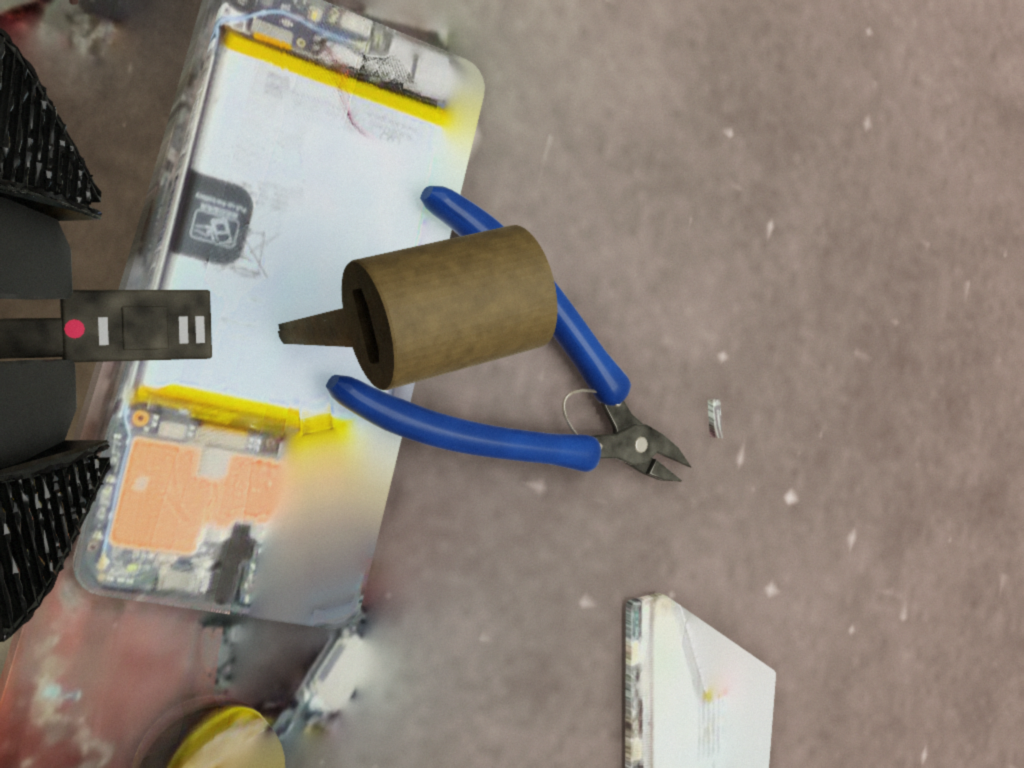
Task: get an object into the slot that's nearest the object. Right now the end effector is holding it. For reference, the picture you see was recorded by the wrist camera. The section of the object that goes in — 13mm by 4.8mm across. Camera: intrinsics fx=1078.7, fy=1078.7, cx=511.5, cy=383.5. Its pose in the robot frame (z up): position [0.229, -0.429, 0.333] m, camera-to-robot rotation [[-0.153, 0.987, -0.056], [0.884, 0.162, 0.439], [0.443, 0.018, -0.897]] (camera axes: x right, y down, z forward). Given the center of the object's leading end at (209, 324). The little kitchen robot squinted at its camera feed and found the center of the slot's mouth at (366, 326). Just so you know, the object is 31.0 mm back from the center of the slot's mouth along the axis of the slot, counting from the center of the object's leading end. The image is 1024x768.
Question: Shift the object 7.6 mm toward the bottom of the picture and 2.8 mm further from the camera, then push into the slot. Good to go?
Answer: No. Tilt the object's rear end 12.5° toward the bottom of the picture, pivoting on its leading end. Then make that move, and slide it straight in.

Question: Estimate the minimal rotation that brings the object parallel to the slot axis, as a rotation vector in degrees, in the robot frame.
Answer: [0, 0, 12]

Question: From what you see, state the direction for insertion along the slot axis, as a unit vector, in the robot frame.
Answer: [-0.41, 0.91, 0.00]

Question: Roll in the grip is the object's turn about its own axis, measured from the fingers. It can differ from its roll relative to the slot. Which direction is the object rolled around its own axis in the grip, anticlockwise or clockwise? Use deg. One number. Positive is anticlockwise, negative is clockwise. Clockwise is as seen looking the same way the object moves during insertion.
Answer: 0.0

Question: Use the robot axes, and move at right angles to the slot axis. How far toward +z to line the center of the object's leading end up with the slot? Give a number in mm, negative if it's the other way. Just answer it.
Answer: -2.5

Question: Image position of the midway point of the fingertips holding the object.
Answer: (47, 329)

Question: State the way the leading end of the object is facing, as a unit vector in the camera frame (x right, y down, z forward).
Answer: [0.90, -0.04, 0.44]

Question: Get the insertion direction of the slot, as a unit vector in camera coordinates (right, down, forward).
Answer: [0.87, -0.25, 0.42]

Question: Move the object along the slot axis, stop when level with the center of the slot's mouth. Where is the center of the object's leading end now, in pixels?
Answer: (361, 288)

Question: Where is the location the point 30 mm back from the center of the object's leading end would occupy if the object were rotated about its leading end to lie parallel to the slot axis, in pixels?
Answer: (43, 363)
